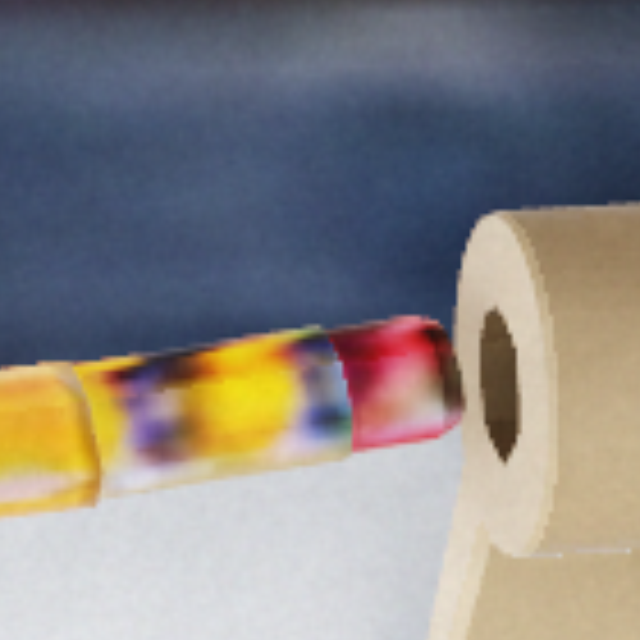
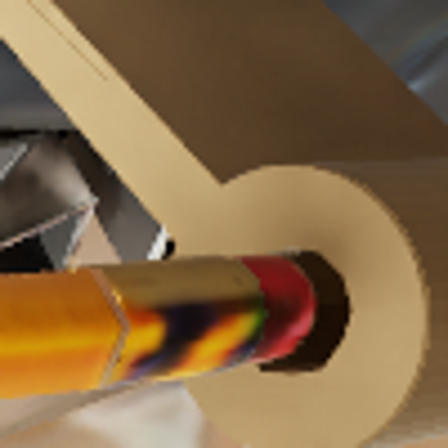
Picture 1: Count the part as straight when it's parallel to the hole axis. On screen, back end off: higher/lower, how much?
Lower, 5°
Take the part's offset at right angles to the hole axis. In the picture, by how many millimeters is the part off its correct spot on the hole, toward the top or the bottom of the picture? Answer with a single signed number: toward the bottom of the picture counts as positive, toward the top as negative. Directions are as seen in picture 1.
-0.8 mm
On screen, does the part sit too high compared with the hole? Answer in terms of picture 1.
Yes
